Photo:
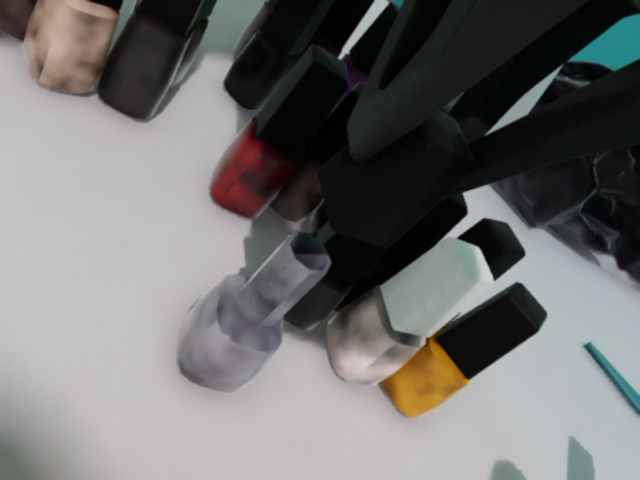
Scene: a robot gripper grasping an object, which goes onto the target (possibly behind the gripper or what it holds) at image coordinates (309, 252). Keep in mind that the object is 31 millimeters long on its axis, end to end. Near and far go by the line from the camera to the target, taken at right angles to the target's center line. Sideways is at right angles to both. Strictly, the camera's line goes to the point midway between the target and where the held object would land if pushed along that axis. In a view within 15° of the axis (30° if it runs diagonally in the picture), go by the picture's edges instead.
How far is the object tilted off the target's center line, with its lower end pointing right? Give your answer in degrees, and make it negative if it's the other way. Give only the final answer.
-4

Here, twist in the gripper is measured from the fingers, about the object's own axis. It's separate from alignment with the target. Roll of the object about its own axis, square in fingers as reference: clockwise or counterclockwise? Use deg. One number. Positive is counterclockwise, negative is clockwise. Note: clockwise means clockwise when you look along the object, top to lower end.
+15

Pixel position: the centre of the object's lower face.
[353, 208]

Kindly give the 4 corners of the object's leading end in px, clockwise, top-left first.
[316, 168], [371, 189], [389, 249], [331, 231]

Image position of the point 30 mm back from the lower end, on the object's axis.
[441, 132]

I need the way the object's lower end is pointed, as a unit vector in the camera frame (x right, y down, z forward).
[-0.61, 0.52, 0.59]

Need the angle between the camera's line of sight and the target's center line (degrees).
53°

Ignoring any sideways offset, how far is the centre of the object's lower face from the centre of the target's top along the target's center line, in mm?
20.0 mm

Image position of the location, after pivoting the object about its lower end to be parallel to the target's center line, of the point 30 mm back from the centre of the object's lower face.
[434, 124]

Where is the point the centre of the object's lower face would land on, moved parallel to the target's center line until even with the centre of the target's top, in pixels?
[309, 254]
